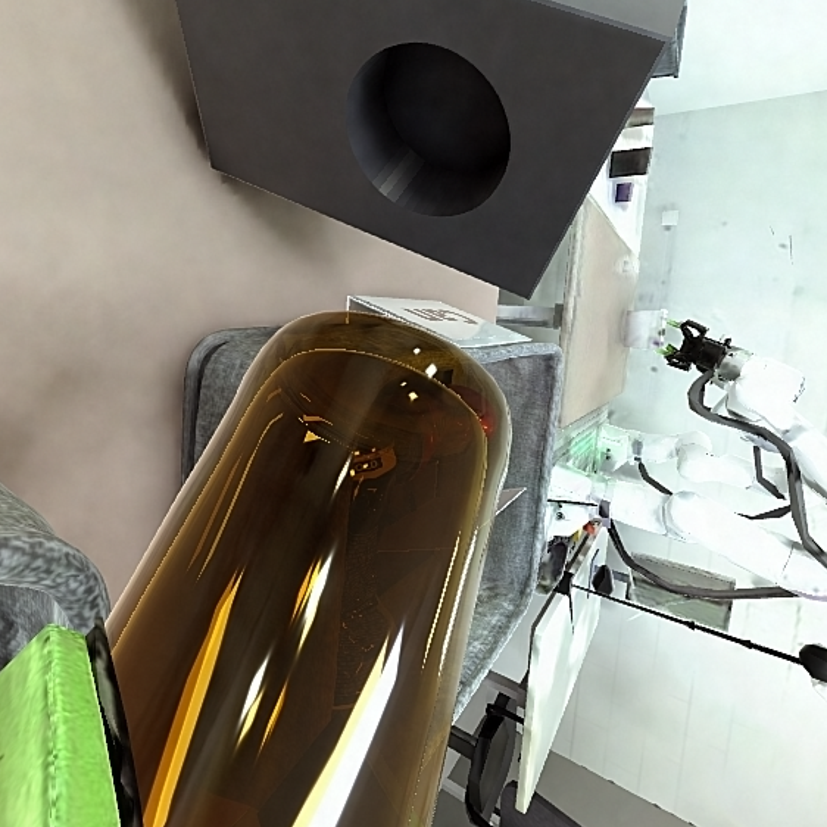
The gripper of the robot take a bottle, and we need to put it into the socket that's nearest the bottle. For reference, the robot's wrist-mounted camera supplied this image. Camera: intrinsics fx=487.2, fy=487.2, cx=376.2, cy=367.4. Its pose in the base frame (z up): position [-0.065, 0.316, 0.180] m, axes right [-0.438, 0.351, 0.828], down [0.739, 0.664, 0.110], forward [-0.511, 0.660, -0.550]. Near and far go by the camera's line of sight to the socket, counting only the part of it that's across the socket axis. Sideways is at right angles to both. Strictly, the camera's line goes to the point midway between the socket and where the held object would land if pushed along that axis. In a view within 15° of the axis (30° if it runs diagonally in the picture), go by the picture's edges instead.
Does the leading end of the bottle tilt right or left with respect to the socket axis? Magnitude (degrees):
Left, 7°
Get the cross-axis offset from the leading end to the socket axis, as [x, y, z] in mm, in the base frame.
[0.0, -13.2, -25.3]
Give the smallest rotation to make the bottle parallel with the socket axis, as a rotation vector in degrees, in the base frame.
[0, 6, -4]
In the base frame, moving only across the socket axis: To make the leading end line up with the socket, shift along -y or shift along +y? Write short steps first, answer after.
Move right ≈ -27.1 mm, along [0.00, 0.72, 0.70]
Move to the far side ≈ 9.0 mm, along [0.00, 0.70, -0.72]
y: -27.1 × 0.72 + 9.0 × 0.7 = -13.2 mm
Answer: -y
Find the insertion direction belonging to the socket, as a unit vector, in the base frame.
[-1.00, 0.00, 0.00]
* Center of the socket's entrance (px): (423, 140)
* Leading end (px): (390, 383)
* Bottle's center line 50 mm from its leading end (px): (292, 638)
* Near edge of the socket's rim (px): (467, 59)
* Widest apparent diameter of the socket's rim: 184 px
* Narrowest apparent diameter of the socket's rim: 154 px
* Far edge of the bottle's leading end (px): (354, 419)
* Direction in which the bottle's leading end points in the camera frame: [0.33, -0.79, 0.52]
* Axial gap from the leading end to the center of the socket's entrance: 84.5 mm
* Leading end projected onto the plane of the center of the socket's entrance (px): (509, 171)
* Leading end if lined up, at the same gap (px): (275, 331)
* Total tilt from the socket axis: 7°
